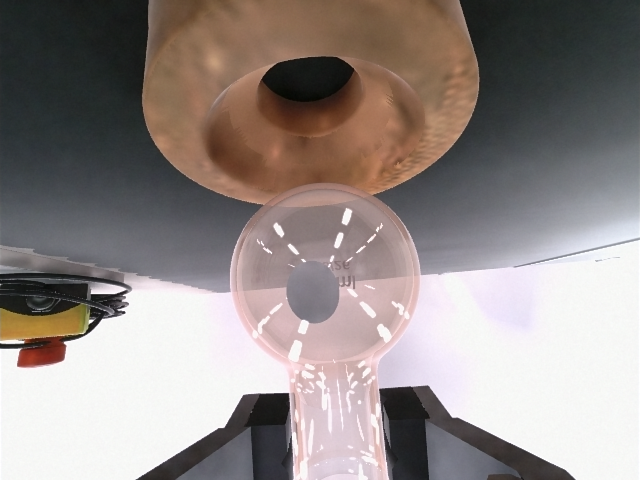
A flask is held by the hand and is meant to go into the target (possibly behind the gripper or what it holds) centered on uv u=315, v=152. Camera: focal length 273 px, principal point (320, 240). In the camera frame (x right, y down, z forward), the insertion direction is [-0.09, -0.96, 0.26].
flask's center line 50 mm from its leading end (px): (332, 367)
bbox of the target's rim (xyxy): [202, 58, 424, 196]
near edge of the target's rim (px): (306, 59)
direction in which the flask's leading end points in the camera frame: [-0.08, -0.99, 0.13]
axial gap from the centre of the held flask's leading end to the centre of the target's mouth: 6.7 mm
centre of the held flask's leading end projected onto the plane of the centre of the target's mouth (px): (315, 167)
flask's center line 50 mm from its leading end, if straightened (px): (335, 374)
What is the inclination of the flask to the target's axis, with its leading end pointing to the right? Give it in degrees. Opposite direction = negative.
1
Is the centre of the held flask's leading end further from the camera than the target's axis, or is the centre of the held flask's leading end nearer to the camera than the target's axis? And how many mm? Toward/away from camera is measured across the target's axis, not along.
further, 7.7 mm
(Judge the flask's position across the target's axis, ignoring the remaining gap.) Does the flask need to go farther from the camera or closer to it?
Closer to the camera, by 7.7 mm.
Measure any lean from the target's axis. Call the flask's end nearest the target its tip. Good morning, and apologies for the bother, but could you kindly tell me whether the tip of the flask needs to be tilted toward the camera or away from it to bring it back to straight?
Away
